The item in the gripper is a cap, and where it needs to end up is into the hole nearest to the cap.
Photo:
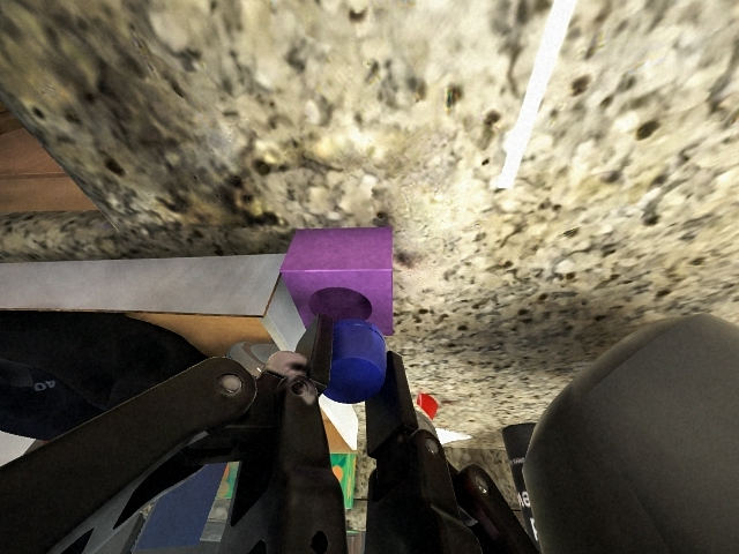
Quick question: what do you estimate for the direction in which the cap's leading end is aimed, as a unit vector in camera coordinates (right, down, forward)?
[-0.06, -0.43, 0.90]
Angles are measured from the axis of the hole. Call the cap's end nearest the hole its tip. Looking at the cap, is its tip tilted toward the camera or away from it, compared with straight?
away
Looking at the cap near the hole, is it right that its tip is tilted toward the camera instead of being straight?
No
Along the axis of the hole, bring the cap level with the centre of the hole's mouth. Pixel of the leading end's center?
[355, 311]
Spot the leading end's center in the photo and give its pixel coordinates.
[351, 345]
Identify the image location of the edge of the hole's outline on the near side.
[342, 287]
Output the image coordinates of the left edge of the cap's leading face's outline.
[316, 342]
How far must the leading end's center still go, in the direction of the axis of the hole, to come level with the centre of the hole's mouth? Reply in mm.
19.6 mm
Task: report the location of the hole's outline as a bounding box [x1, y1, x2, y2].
[308, 286, 372, 325]
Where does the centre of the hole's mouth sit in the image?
[340, 308]
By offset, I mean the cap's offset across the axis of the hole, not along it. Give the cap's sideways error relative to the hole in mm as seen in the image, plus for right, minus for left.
+7.8 mm
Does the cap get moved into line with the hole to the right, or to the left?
left
